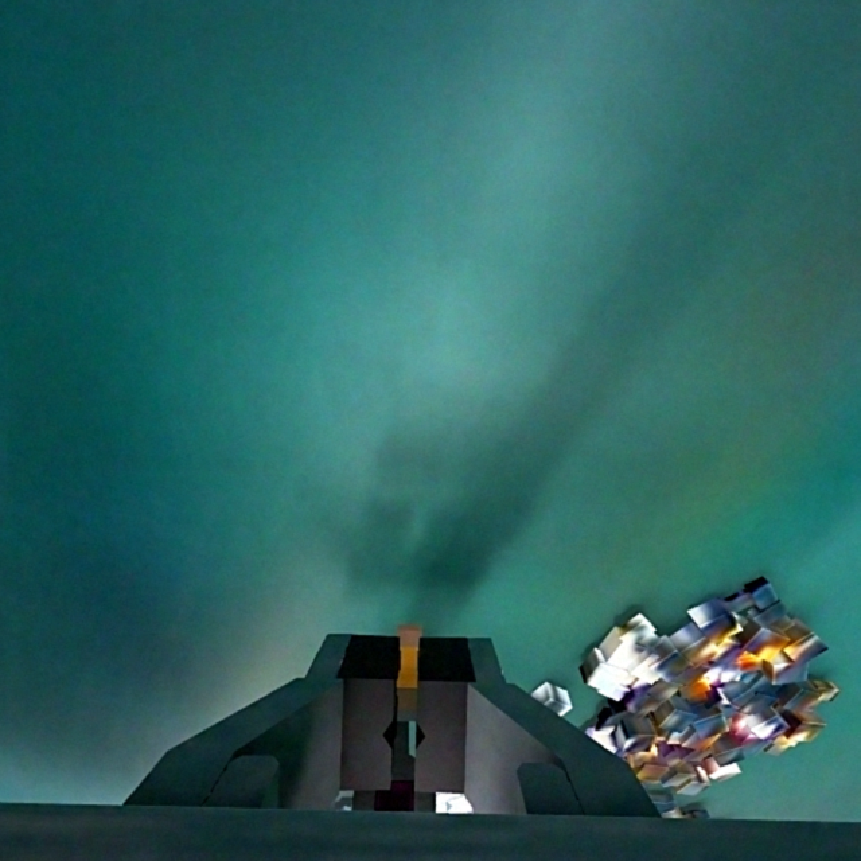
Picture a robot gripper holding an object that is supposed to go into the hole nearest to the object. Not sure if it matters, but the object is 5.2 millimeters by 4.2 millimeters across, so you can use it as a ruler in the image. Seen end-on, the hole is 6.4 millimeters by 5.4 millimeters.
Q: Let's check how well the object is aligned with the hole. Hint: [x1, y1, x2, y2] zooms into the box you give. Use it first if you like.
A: [220, 521, 560, 861]
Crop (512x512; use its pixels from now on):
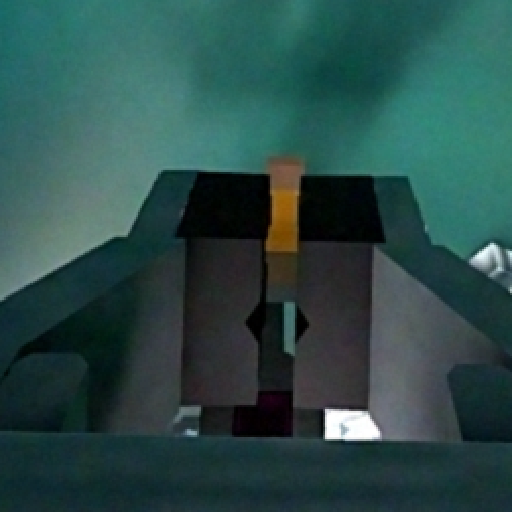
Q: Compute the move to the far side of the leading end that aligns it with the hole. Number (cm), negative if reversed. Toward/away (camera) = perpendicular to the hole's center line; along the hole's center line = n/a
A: -0.91
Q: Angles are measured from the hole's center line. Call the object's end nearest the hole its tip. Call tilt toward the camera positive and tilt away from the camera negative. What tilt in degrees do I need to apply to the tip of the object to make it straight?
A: -22.4°
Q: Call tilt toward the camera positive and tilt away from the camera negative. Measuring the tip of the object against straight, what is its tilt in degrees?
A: +22.4°
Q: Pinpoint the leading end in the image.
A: (282, 289)
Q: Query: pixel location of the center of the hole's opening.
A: (262, 421)
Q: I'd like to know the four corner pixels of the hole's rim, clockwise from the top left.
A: (239, 395), (288, 395), (287, 449), (235, 449)
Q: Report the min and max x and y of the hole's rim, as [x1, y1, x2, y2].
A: [235, 395, 288, 449]
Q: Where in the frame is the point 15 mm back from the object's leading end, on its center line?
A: (285, 180)
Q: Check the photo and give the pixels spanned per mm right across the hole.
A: 7.9
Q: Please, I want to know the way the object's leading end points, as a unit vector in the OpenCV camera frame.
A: [-0.03, 1.00, 0.06]
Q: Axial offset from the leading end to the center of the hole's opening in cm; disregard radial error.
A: 1.21 cm
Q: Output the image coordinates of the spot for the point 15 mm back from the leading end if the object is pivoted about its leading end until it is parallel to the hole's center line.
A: (286, 217)
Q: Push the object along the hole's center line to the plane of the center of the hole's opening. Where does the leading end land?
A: (278, 339)
